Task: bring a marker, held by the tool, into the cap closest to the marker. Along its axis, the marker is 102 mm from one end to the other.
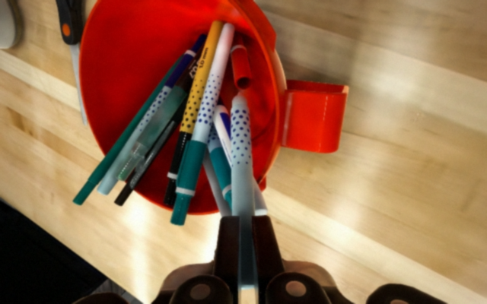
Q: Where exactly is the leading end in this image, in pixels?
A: [239, 92]
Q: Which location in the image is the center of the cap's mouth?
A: [244, 82]
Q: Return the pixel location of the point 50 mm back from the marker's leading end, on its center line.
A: [241, 164]
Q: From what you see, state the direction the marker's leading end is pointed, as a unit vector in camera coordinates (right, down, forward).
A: [-0.03, -0.81, 0.59]
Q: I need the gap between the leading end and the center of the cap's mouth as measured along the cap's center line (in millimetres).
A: 15 mm
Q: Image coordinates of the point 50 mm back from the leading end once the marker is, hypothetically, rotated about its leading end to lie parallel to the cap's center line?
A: [250, 164]
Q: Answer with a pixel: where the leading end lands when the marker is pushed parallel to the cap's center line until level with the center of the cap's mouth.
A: [236, 75]
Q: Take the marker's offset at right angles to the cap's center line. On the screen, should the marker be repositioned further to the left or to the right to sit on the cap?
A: It should be repositioned further to the right.
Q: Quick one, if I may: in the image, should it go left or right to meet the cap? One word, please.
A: right
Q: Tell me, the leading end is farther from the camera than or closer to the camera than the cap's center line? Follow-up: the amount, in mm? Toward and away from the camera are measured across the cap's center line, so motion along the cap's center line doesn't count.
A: closer, 6 mm
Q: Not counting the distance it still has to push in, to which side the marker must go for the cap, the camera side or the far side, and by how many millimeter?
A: To the far side, 6 mm.
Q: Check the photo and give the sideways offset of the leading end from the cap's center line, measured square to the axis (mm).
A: 7 mm
